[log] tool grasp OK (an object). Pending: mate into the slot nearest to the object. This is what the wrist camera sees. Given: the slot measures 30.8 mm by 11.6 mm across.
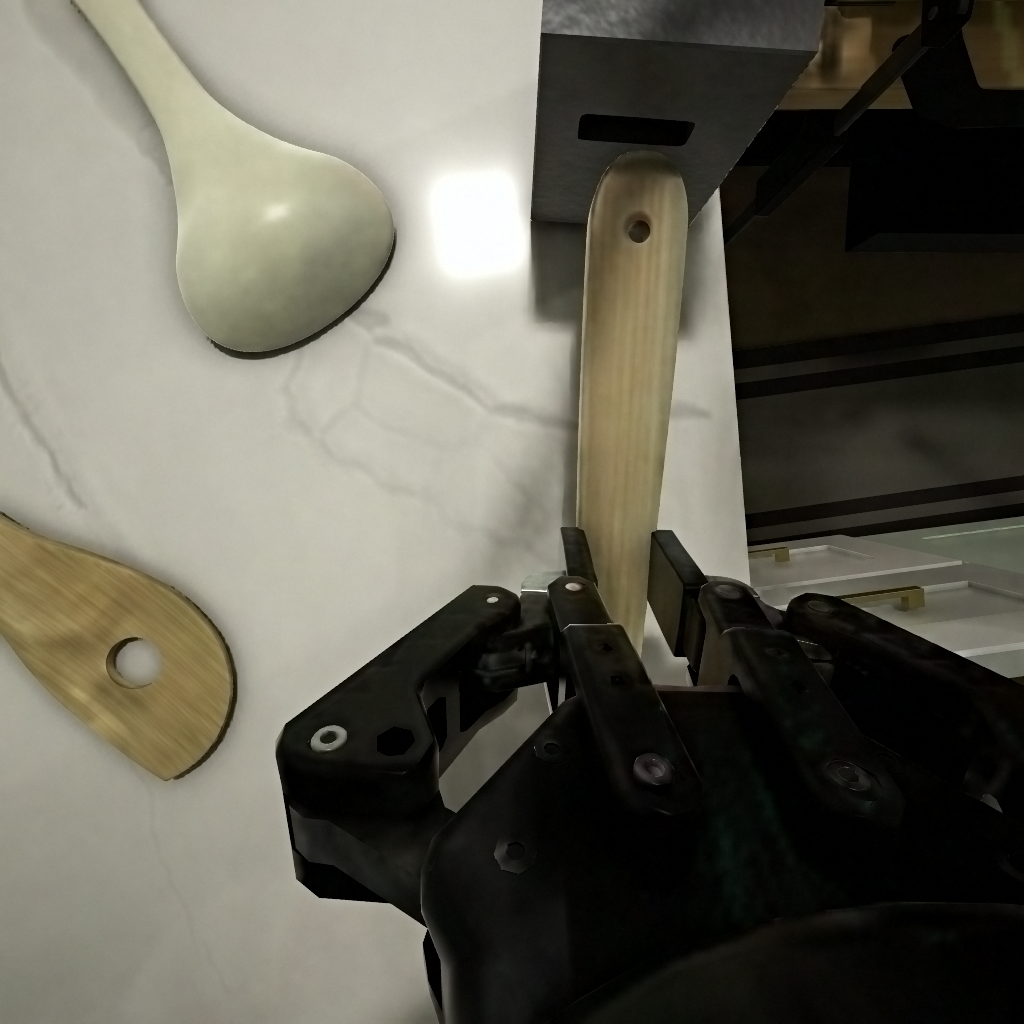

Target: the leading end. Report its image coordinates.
(642, 155)
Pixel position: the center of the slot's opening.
(634, 130)
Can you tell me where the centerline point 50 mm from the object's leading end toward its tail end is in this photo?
(626, 342)
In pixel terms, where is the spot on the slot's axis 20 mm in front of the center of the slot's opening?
(627, 207)
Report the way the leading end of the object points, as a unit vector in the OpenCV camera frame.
[0.05, -0.98, -0.17]
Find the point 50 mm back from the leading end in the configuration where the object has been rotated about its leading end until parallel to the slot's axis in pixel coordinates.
(626, 339)
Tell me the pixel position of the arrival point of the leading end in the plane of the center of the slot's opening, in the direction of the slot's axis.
(644, 135)
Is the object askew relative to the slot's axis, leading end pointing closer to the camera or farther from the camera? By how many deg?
closer, 4 deg
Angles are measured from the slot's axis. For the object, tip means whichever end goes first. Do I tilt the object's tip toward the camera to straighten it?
No.
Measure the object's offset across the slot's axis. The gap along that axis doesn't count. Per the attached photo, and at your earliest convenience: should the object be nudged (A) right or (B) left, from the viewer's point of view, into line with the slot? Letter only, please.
B
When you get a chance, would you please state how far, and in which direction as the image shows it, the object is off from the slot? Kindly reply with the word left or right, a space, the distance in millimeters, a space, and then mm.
right 2.8 mm
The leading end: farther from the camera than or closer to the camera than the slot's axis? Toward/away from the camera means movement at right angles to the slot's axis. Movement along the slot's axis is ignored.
farther
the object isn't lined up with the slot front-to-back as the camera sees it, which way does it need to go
forward, toward the camera
